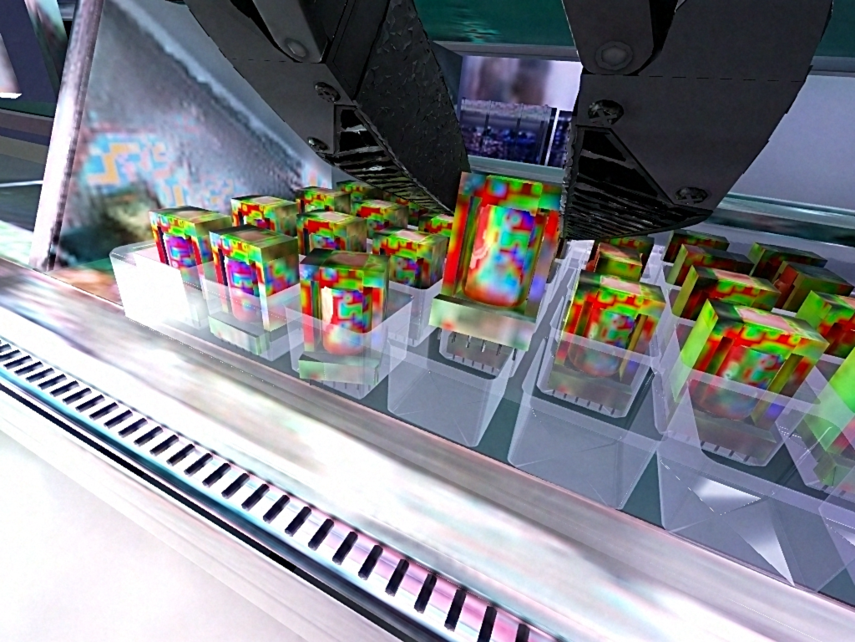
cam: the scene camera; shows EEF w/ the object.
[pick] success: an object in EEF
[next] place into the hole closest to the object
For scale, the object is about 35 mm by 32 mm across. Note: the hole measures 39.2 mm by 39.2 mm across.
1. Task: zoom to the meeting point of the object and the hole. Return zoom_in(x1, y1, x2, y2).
zoom_in(290, 60, 670, 440)
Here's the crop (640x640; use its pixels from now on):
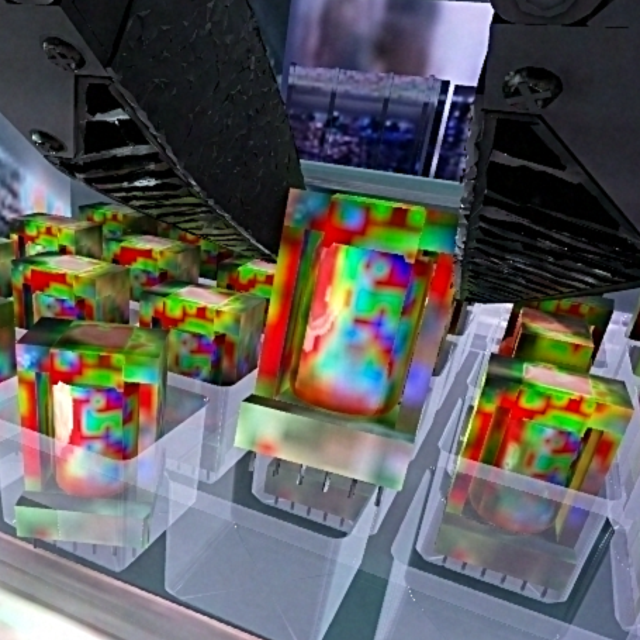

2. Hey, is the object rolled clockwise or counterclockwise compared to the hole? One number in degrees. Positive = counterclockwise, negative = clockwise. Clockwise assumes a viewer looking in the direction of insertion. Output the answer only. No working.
6

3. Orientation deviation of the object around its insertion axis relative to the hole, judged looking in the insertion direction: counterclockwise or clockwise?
counterclockwise

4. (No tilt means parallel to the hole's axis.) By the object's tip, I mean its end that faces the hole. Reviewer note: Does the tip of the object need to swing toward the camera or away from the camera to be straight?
The tip needs to swing 9° away from the camera.

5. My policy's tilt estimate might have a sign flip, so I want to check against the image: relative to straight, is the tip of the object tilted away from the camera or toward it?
The tip is tilted toward the camera.

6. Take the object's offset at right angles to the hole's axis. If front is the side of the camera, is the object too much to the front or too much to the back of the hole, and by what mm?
Too much to the front, 3 mm.

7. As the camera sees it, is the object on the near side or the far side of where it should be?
the near side

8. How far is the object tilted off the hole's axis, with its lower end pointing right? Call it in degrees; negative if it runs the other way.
-2

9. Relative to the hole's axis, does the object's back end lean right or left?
Right

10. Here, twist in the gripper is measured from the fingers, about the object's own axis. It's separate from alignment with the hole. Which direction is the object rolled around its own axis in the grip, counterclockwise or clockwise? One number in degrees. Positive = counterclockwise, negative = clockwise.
6

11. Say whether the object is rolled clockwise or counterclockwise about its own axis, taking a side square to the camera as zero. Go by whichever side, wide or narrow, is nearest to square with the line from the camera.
Clockwise

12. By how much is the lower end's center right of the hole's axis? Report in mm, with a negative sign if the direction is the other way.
9

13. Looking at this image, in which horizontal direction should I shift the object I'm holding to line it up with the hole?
To the left.
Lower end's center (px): [327, 463]
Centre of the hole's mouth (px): [284, 463]
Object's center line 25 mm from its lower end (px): [352, 348]
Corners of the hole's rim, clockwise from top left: [158, 475], [242, 407], [395, 453], [344, 542]
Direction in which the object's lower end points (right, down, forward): [-0.16, 0.93, 0.34]
